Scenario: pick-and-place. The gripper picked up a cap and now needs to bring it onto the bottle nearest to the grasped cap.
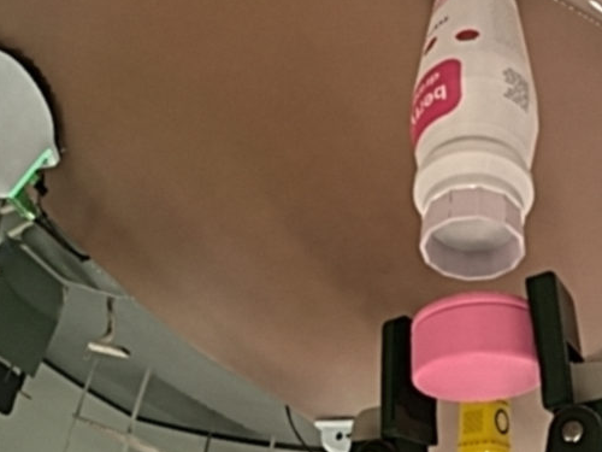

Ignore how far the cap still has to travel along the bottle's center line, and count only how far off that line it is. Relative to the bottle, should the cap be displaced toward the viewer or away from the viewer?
Toward the viewer
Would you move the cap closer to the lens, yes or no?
Yes
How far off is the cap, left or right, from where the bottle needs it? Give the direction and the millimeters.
2 mm right
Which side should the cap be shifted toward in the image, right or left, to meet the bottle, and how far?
Left, 2 mm
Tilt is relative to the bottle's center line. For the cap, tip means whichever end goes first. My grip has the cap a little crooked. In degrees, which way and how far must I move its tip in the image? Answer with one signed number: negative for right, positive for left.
-4°
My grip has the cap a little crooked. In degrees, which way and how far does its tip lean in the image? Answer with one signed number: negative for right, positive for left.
4°
